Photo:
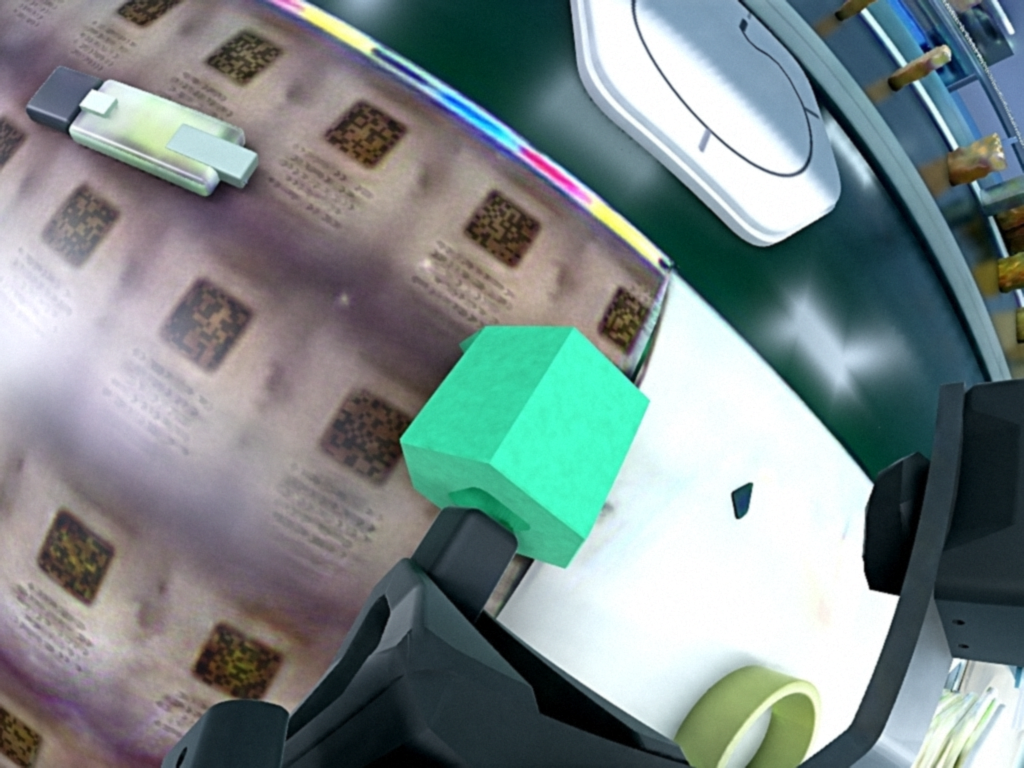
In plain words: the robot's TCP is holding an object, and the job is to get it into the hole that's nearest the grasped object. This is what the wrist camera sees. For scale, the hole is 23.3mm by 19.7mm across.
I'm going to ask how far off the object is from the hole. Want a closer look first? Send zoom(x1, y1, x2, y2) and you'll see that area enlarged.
zoom(430, 460, 580, 610)
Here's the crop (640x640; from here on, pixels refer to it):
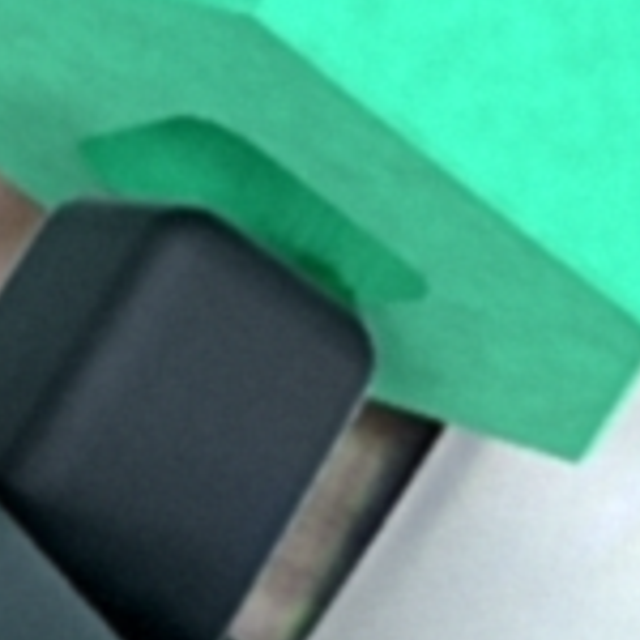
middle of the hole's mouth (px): (245, 219)
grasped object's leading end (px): (230, 254)
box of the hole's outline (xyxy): [58, 108, 453, 310]
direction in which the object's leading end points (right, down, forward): [0.48, -0.75, 0.45]
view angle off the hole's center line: 72°
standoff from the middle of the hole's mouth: 1 mm
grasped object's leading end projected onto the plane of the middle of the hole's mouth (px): (239, 238)
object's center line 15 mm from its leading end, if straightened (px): (113, 445)
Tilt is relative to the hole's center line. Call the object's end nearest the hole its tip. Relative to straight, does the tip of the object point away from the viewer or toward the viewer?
toward
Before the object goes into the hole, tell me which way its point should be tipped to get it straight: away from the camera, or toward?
Away
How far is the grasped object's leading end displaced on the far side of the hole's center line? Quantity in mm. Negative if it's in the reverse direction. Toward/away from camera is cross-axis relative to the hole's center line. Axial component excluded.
4
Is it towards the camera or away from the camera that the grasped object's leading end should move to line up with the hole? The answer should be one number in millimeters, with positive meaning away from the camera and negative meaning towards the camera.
-4
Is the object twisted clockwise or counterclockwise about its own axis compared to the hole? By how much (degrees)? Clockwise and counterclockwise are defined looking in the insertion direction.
4° clockwise
